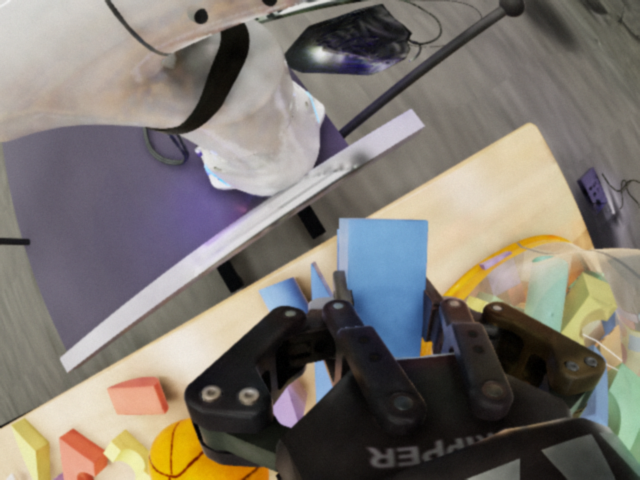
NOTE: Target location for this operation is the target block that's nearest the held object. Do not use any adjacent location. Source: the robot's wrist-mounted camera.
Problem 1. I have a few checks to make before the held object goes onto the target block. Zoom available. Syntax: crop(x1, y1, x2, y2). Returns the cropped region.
crop(300, 210, 460, 370)
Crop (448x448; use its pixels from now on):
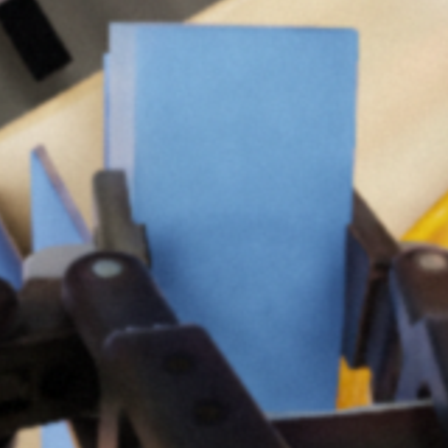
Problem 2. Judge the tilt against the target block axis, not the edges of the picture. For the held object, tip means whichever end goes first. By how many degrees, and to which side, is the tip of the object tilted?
3° to the left
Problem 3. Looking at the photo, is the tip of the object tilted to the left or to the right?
To the left.
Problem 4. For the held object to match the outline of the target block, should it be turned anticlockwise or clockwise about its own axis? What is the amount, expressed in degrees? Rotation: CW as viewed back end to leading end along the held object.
anticlockwise, 1 deg
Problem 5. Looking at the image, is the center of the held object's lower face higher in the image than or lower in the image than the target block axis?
higher
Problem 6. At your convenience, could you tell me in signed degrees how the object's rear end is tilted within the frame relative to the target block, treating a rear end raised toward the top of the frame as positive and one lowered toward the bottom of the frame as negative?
-5°
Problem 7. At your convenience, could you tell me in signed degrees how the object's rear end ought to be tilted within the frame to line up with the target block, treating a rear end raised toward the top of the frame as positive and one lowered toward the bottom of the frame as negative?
+5°
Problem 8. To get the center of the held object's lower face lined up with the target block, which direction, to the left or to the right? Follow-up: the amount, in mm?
left, 0.3 mm
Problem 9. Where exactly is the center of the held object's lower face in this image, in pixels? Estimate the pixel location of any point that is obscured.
[183, 178]
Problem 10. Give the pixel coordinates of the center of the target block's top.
[161, 168]
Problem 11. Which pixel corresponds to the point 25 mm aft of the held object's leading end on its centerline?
[199, 198]
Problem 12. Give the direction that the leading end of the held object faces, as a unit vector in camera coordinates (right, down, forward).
[0.00, -0.07, 1.00]
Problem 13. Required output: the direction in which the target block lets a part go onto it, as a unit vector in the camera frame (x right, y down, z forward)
[0.05, 0.02, 1.00]
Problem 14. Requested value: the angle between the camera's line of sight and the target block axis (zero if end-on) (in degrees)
6 deg
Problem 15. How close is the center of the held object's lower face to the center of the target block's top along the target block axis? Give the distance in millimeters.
Can't tell exactly when looking along the axis: roughly 57 to 87 mm. A look from the side would help.
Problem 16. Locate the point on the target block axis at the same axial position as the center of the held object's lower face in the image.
[181, 190]
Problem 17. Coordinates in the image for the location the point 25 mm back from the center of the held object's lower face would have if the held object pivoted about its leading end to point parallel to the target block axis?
[193, 187]
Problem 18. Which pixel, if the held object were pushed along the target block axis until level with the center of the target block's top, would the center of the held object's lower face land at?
[162, 159]
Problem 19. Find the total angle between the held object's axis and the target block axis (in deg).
6 deg
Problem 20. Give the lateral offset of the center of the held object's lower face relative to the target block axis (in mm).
3.0 mm
